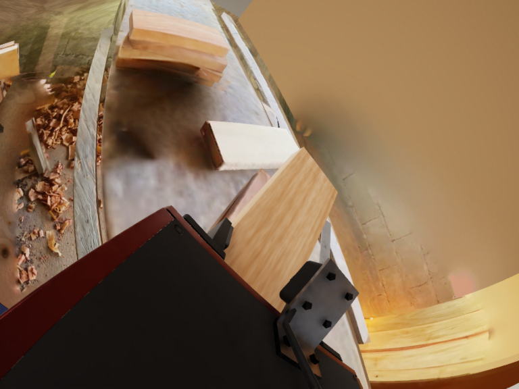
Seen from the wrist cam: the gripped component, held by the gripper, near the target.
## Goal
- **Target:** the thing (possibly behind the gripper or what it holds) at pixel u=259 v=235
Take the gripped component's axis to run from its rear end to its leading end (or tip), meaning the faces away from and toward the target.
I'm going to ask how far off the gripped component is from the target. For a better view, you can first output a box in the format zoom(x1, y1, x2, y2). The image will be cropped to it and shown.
zoom(110, 79, 420, 389)
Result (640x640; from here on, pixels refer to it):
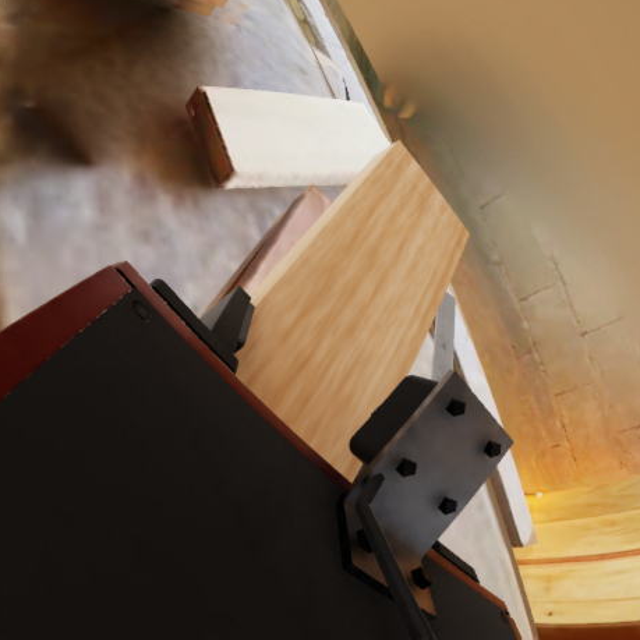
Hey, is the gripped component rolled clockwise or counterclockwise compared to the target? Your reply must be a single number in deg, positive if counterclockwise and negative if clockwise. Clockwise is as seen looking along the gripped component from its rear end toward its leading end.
-7.5
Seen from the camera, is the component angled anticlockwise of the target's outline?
No
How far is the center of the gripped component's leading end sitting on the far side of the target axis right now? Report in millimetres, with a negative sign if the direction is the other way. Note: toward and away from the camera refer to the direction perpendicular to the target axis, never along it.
-1
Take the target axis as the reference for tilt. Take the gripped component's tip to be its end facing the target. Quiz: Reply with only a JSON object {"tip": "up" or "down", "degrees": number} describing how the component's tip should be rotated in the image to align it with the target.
{"tip": "down", "degrees": 4.3}
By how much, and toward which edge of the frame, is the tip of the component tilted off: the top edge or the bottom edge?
4.3° toward the top edge
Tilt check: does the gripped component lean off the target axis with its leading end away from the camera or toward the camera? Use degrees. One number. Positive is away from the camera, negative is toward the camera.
1.2
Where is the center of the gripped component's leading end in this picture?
(342, 304)
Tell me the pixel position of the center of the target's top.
(309, 322)
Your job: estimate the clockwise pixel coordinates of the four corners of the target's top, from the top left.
(312, 183), (397, 262), (303, 505), (162, 414)
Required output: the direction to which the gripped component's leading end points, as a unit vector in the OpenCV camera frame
[-0.60, 0.36, 0.72]
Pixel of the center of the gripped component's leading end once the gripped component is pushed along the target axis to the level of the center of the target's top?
(307, 322)
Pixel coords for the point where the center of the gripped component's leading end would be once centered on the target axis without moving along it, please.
(344, 304)
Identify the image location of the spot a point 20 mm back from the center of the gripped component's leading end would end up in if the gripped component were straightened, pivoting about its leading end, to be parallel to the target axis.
(370, 289)
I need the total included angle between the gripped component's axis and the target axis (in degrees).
4.5 degrees
